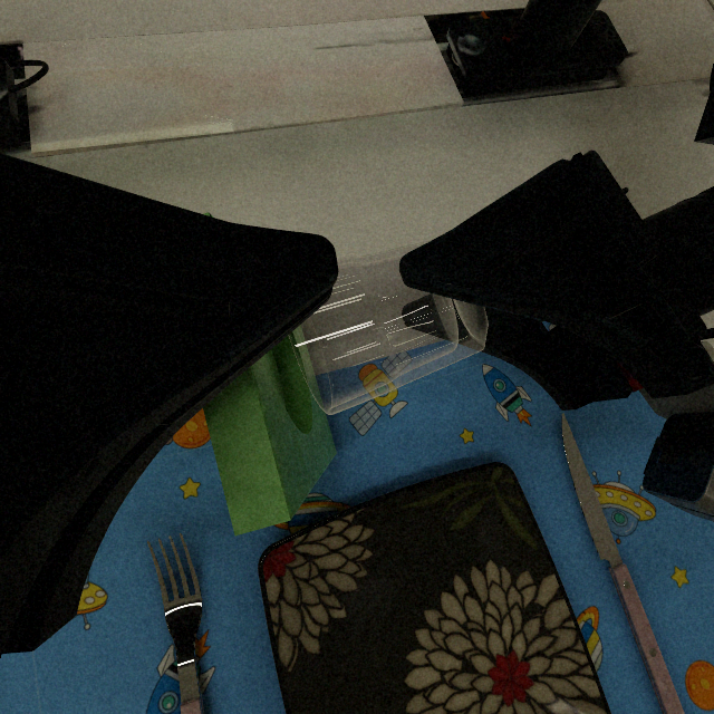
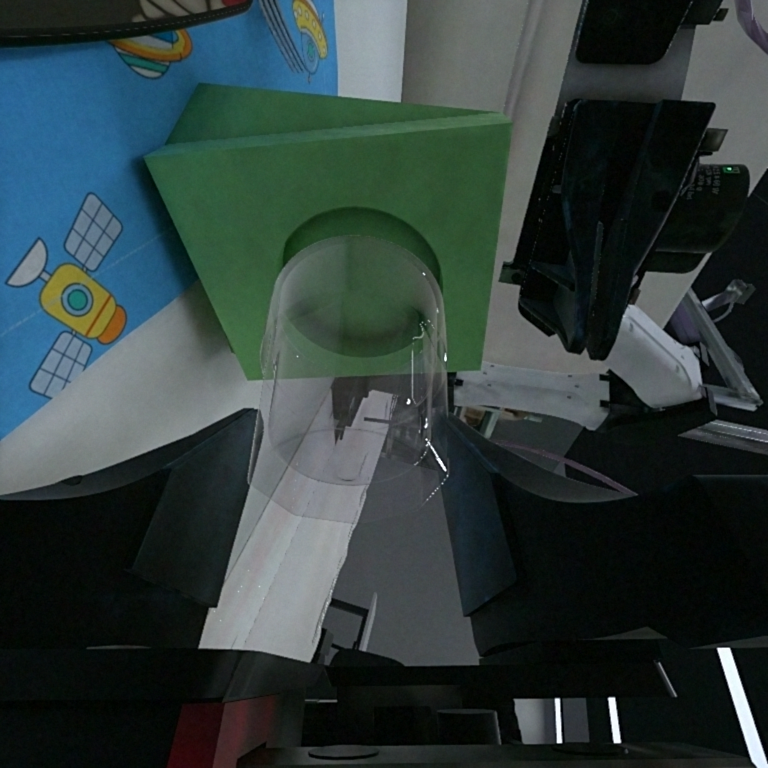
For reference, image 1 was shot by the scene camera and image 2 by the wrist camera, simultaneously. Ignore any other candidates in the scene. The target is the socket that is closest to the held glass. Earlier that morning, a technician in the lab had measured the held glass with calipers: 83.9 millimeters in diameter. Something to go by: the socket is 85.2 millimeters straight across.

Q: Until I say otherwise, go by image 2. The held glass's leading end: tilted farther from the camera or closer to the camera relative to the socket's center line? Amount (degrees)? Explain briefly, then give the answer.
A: If it were straight, the held glass would be seen about 34° from end-on
It's seen about 35° from end-on
Its back end leans 35 - 34 = 1° farther from the camera, so its leading end points closer to the camera
Answer: 1° closer
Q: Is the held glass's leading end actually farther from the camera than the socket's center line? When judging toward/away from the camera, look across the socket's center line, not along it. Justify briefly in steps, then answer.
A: Image 2: leading end at (358, 317), socket at (359, 293)
Image 1: leading end at (307, 343), socket at (287, 359)
Let g be the gap along the axis, d the offset away from image 2's camera, and s the offset to the right in image 2
s ≈ 1.2 mm
In image 2 it looks 11.5 mm out along the axis: 0.51 g + 0.86 d - 0.01 s = 11.5
In image 1 it looks 13.2 mm out along the axis: 0.98 g + 0.08 d - 0.19 s = 13.2
Solving: g = 13.3 mm, d = 5.5 mm
Answer: yes
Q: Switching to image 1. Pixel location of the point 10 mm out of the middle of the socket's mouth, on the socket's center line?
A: (304, 354)
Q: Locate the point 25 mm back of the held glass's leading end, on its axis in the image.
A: (350, 329)
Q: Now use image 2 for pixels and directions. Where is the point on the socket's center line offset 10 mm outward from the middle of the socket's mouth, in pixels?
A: (357, 304)
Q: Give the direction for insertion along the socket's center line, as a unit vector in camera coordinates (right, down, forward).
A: [0.03, -0.70, 0.72]
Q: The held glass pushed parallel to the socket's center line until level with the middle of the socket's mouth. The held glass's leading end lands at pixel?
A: (360, 303)
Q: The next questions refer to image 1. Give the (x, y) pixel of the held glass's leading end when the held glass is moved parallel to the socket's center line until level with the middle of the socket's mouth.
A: (285, 350)
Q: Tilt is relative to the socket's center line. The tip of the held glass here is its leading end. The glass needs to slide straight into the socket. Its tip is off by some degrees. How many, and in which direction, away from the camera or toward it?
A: 2 degrees, away from the camera.
